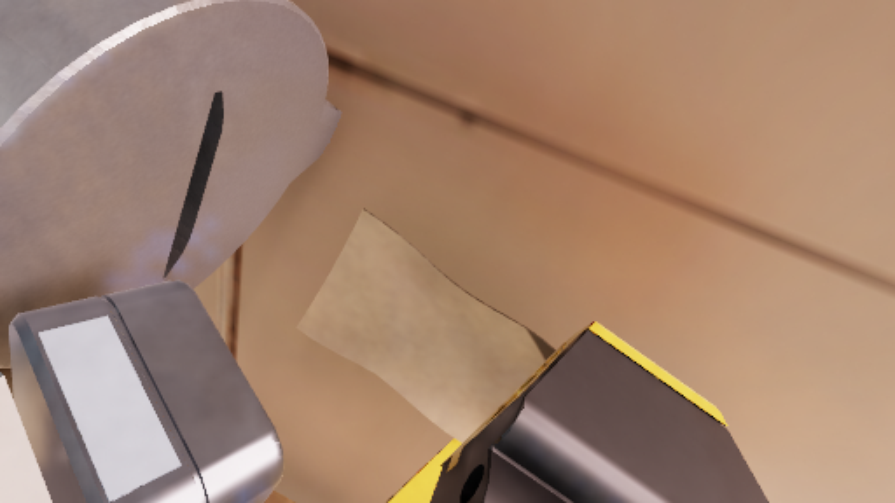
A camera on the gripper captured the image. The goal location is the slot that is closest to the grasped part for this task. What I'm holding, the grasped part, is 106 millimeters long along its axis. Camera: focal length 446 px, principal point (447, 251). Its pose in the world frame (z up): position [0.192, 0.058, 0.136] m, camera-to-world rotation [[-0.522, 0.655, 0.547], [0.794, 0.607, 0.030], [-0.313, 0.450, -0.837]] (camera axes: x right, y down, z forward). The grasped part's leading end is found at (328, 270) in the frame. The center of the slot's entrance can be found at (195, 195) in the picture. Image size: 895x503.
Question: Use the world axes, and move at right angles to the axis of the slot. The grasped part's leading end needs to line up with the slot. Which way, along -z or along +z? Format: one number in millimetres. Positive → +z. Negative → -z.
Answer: +27.7

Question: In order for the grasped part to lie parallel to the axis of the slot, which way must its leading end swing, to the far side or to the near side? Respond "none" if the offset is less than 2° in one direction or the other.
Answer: none

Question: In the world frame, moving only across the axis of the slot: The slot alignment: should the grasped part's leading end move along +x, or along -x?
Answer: -x

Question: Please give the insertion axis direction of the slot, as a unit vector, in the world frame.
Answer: [0.00, -1.00, 0.00]

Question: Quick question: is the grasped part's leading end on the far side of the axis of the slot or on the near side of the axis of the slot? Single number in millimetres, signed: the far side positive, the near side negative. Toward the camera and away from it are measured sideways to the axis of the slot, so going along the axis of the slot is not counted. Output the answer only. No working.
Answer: +34.0

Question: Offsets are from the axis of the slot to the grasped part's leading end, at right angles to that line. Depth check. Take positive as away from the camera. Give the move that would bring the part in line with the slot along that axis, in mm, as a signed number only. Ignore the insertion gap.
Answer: -34.0

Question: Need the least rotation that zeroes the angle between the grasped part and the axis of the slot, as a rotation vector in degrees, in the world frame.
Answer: [1, 0, 0]
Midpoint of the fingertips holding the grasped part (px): (522, 398)
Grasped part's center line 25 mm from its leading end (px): (392, 318)
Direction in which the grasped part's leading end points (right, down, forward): [-0.80, -0.60, -0.04]
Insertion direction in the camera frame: [-0.79, -0.61, -0.03]
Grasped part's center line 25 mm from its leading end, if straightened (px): (391, 318)
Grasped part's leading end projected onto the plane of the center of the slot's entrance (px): (251, 212)
